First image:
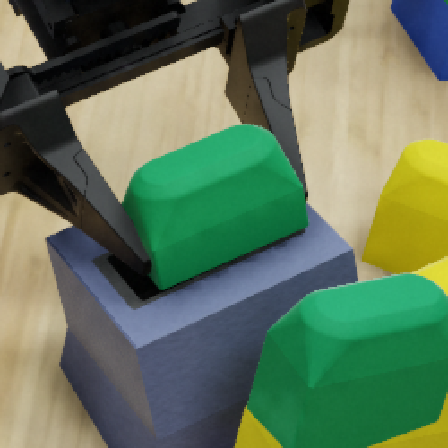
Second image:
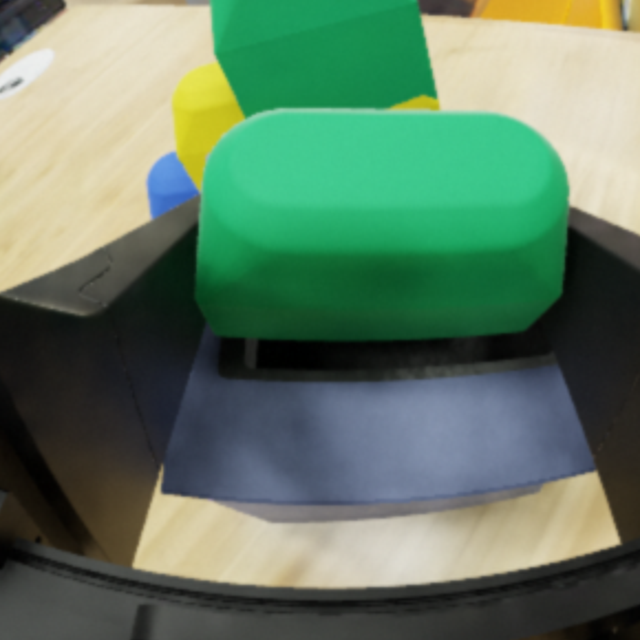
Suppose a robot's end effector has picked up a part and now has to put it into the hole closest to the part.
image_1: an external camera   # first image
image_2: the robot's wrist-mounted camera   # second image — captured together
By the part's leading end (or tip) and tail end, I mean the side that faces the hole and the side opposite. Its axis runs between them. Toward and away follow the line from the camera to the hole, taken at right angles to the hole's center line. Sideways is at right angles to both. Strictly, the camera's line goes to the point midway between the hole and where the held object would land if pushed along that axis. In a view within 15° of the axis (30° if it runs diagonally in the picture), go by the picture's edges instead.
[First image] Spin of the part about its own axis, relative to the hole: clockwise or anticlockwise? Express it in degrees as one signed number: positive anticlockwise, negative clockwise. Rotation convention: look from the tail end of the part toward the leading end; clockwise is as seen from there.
-0.6
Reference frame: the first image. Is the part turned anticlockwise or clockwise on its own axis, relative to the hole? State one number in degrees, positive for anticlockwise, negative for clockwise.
-0.6
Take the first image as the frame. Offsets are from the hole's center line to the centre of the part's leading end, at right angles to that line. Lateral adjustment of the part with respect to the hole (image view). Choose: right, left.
Left
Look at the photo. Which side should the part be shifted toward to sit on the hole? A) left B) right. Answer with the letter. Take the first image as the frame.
A
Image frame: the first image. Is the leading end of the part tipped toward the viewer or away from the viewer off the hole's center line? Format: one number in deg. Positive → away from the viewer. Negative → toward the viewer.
-1.3
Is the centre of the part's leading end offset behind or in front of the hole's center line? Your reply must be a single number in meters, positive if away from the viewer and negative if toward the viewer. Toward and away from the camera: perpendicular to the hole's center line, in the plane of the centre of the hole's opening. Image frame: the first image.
-0.0021
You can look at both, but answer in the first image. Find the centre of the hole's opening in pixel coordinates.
(198, 245)
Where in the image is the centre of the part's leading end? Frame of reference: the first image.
(217, 237)
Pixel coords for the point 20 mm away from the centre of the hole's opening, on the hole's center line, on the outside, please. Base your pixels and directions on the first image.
(189, 205)
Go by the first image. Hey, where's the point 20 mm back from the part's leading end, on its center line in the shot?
(209, 196)
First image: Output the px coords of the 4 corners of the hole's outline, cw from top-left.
(105, 258), (252, 191), (292, 233), (142, 301)
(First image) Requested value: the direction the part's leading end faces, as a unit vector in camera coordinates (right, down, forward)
[0.18, 0.80, 0.58]
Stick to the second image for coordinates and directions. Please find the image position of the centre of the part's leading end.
(372, 269)
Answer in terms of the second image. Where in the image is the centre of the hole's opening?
(402, 295)
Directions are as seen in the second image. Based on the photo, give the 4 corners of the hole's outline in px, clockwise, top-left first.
(254, 229), (527, 225), (556, 353), (243, 367)
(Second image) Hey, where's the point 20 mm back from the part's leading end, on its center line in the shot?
(382, 223)
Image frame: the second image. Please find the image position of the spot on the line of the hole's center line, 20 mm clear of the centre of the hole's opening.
(419, 253)
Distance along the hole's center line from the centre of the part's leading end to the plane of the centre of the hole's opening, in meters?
0.0036 m
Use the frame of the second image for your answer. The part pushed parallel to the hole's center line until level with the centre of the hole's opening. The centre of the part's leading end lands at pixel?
(370, 276)
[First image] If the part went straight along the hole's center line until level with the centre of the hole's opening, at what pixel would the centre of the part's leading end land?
(219, 244)
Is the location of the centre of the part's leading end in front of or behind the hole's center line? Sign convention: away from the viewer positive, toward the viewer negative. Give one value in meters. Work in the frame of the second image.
0.0022
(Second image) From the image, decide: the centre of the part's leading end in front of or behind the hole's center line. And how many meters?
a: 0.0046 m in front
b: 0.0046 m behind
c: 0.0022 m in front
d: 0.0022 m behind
d
